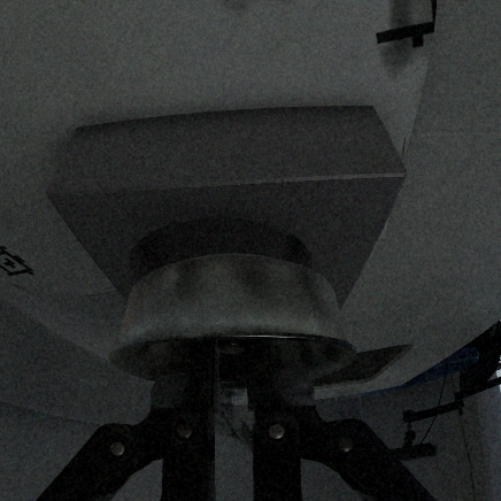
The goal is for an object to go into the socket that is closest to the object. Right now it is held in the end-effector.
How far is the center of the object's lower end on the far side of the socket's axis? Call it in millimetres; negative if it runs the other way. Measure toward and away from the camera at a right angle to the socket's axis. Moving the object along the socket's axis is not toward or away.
-12.6

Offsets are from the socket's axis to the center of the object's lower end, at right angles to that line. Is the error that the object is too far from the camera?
No

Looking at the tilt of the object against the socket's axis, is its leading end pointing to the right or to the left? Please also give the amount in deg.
0°

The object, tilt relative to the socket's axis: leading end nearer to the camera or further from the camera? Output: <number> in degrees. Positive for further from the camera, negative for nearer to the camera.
1

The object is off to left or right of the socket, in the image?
Right

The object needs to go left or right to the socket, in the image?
Left
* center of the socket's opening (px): [220, 273]
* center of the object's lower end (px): [231, 290]
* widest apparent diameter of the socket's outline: 182 px
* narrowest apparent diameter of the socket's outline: 88 px
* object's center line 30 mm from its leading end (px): [232, 371]
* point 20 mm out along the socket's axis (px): [220, 318]
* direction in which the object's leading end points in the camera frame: [0.00, -0.76, 0.65]
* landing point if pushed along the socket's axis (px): [231, 257]
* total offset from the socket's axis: 13.3 mm
